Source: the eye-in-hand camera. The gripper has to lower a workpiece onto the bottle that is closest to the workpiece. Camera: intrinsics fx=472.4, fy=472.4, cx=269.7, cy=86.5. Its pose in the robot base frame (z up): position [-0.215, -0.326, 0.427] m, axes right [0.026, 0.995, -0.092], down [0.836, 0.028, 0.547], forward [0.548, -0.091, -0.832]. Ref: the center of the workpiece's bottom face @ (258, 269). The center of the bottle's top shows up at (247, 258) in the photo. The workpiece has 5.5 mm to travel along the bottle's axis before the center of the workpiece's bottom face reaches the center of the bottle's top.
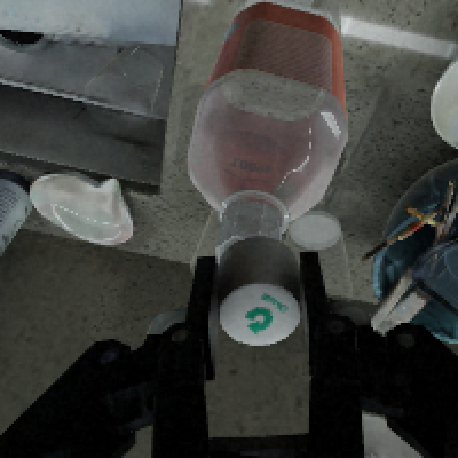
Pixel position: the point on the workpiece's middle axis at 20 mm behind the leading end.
(258, 308)
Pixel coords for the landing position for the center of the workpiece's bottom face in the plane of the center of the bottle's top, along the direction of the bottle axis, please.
(259, 258)
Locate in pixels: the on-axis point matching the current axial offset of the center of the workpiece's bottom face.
(245, 269)
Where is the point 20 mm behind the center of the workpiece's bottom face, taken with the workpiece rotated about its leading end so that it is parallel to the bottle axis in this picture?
(251, 316)
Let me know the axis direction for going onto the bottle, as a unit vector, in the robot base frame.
[0.00, 0.00, -1.00]
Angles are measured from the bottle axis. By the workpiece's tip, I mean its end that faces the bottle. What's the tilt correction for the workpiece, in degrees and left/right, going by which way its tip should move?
6° right
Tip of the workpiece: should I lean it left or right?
Right.
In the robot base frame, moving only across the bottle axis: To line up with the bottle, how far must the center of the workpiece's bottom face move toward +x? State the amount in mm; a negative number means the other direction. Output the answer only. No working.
1
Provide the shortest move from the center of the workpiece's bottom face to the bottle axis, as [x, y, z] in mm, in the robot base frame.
[0.5, -5.2, 0.0]
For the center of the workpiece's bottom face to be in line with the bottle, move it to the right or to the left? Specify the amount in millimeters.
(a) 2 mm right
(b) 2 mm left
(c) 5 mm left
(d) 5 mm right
c
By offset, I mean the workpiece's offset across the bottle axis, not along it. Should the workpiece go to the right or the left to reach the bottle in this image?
The left
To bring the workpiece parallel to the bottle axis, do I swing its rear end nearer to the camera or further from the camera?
Further
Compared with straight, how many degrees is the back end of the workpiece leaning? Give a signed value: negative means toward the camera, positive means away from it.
-14°
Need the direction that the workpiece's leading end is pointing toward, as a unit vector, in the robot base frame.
[0.23, -0.13, -0.96]
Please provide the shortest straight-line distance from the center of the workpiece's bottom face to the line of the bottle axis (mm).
5 mm
